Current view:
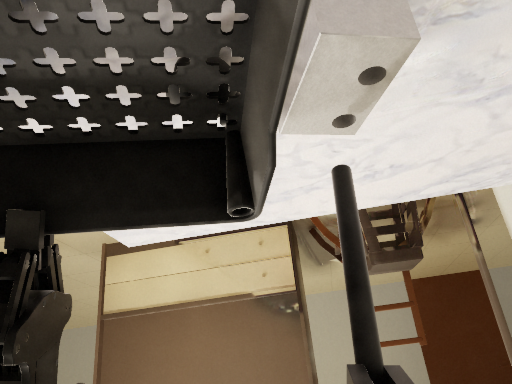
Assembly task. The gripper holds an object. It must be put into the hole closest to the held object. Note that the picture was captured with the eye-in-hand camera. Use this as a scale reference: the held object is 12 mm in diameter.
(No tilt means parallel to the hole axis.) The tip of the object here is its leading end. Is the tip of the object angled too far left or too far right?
Too far right
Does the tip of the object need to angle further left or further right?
Further left
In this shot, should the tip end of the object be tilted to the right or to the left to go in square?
It should be tilted to the left.
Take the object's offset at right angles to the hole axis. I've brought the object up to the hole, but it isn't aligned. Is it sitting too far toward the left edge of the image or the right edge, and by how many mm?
The left edge, 8.4 mm
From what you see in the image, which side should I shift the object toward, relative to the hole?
The right
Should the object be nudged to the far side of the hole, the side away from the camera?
Yes
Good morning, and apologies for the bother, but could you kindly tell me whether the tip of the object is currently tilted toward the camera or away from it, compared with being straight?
Away
